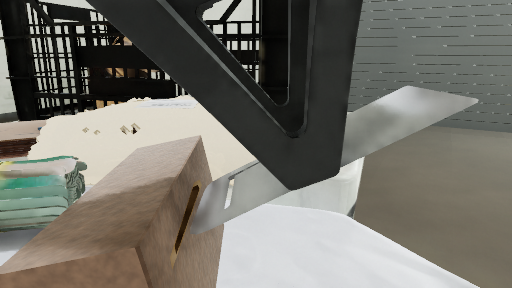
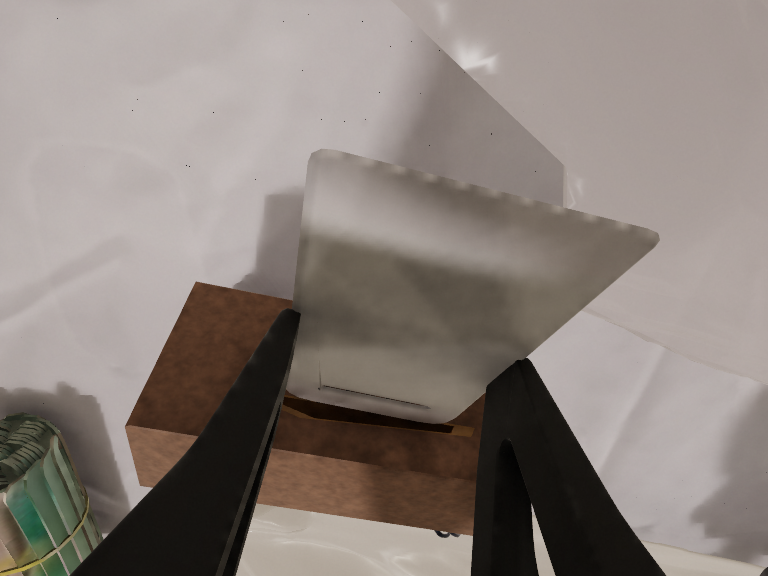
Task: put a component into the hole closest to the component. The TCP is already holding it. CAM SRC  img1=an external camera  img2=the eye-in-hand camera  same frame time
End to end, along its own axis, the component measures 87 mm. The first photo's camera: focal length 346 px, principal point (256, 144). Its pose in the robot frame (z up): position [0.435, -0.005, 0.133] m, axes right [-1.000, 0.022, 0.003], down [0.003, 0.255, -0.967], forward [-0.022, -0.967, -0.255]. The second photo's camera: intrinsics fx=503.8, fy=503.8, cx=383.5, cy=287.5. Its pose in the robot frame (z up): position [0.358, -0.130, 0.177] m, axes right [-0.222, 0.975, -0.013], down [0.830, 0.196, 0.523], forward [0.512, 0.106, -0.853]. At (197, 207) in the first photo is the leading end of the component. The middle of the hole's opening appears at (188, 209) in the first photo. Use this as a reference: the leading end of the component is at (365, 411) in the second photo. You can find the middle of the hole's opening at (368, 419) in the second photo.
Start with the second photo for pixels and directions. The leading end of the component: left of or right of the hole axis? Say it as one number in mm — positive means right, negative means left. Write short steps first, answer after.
Leading end at (365, 411), hole at (368, 419)
Gap along the axis ≈ 2.7 mm
Pushed straight in, it lands at (363, 416)
Its miss has a component of 5.8 px left
Scale that way ≈ 3.8 px/mm
Offset = 5.8 / 3.8 = 1.5 mm
So: -1.5
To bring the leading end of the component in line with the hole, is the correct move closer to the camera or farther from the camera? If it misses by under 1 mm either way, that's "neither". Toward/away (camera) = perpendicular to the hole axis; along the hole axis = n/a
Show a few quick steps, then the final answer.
The second photo: leading end at (365, 411), hole at (368, 419)
The first photo: leading end at (197, 207), hole at (188, 209)
Let g be the gap along the axis, d the offset away from the second photo's camera, and s the offset to the right in the second photo
s ≈ -1.5 mm
In the second photo it looks 1.6 mm out along the axis: 0.54 g + 0.84 d + 0.01 s = 1.6
In the first photo it looks 3.0 mm out along the axis: 0.97 g + 0.05 d - 0.25 s = 3.0
Solving: g = 2.7 mm, d = 0.2 mm
So: neither
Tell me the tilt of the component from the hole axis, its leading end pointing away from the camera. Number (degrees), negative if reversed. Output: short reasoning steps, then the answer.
Leading end at (365, 411)
50 mm back along its center line: (415, 329)
If it were straight, that would be at (414, 271)
The difference has a component of 46.8 px closer to the camera
At about 3.67 px/mm, that's 46.8 / 3.67 = 12.8 mm
Its rear end leans asin(12.8 / 50) = 15° that way, so its leading end points farther from the camera
So: 15
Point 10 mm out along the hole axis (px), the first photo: (217, 203)
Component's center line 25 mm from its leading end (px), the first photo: (262, 175)
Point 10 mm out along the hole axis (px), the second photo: (376, 398)
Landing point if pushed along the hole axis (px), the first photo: (189, 208)
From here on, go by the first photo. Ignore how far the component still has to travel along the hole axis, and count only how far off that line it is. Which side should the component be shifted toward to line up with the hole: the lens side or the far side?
the lens side
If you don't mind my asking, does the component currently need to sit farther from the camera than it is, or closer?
closer
